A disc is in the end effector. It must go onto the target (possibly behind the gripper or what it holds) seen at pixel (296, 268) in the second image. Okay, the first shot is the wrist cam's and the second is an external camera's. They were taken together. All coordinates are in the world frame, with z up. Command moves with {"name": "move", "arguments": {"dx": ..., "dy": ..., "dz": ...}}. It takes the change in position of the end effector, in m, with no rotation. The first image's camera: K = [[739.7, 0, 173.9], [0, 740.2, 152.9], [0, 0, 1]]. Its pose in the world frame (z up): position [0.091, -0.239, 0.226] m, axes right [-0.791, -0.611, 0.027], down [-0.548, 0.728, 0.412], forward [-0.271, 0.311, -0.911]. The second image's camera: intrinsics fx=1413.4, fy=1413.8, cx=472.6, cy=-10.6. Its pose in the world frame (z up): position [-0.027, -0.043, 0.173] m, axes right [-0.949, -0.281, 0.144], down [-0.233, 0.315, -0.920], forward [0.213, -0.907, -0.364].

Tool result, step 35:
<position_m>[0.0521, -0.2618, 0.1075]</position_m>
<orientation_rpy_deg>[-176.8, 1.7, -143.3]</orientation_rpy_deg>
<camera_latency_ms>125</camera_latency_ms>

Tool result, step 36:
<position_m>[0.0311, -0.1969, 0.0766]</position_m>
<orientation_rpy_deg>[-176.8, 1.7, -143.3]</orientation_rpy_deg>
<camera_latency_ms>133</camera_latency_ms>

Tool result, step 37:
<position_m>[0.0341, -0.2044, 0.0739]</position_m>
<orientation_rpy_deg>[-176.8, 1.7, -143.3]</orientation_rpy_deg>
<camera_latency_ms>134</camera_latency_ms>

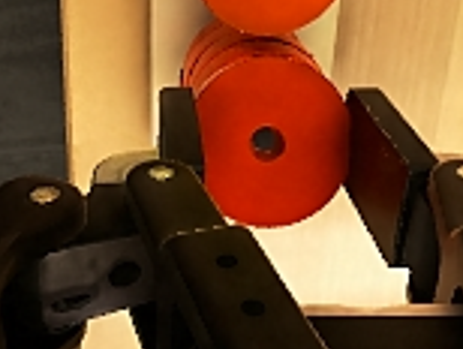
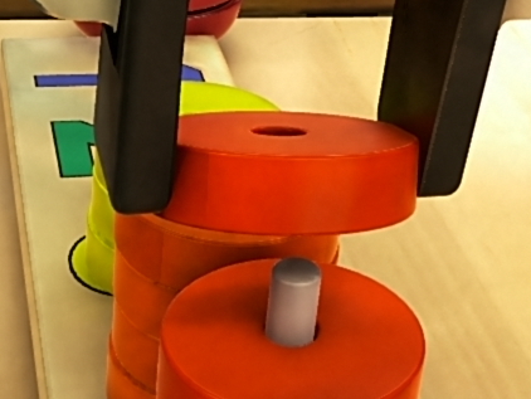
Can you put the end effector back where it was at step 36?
{"name": "move", "arguments": {"dx": -0.0030, "dy": 0.0075, "dz": 0.0027}}
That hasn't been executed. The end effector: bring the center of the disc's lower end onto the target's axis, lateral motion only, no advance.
{"name": "move", "arguments": {"dx": -0.0038, "dy": 0.0013, "dz": 0.0000}}
